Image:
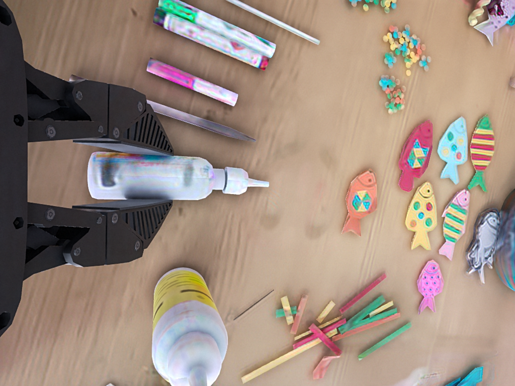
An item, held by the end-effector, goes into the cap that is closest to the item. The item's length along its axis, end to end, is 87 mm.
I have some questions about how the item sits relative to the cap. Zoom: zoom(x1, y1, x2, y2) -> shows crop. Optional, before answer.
zoom(150, 130, 260, 240)
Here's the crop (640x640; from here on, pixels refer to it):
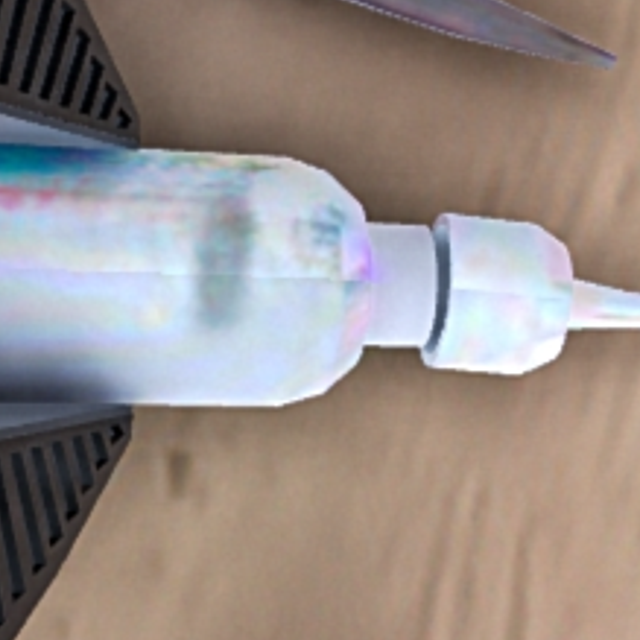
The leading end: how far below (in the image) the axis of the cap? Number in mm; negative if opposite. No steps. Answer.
-0.3
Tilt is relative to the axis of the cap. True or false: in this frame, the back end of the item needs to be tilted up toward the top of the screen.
True
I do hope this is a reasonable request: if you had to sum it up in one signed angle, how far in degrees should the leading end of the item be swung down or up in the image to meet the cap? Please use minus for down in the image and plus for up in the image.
-4°
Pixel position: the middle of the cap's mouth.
(435, 289)
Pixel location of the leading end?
(422, 285)
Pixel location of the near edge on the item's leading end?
(436, 287)
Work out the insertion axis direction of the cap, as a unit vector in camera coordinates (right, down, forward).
[0.94, 0.09, 0.32]
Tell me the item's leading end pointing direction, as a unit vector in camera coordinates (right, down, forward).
[0.94, 0.01, 0.34]
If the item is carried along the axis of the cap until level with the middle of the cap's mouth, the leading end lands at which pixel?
(435, 287)
